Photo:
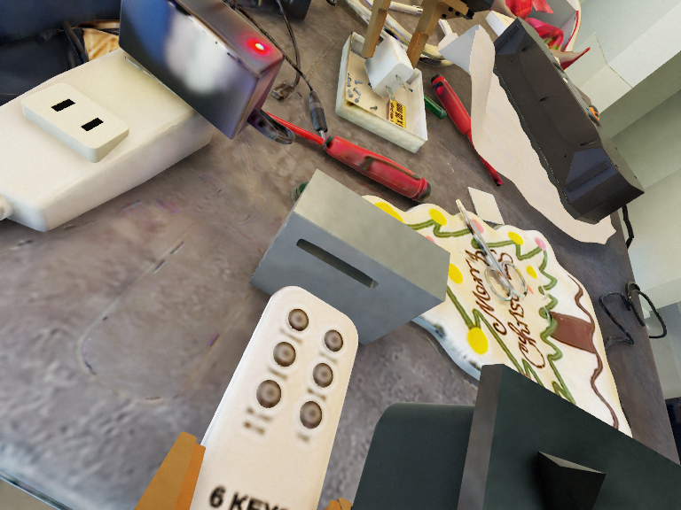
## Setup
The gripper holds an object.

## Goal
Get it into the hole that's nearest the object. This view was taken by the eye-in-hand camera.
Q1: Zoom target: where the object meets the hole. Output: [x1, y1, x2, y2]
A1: [60, 110, 440, 490]
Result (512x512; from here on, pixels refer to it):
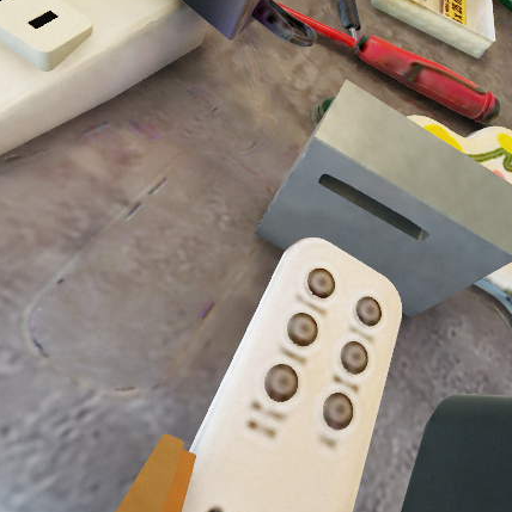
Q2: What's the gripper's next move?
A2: Roll the object 7° counterclockwise, as seen from its tail end. Then guide it straight in.
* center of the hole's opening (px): (375, 208)
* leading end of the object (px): (353, 260)
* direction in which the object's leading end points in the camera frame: [0.26, -0.73, 0.63]
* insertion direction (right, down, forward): [0.27, -0.73, 0.63]
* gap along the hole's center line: 20.5 mm
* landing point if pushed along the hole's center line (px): (374, 206)
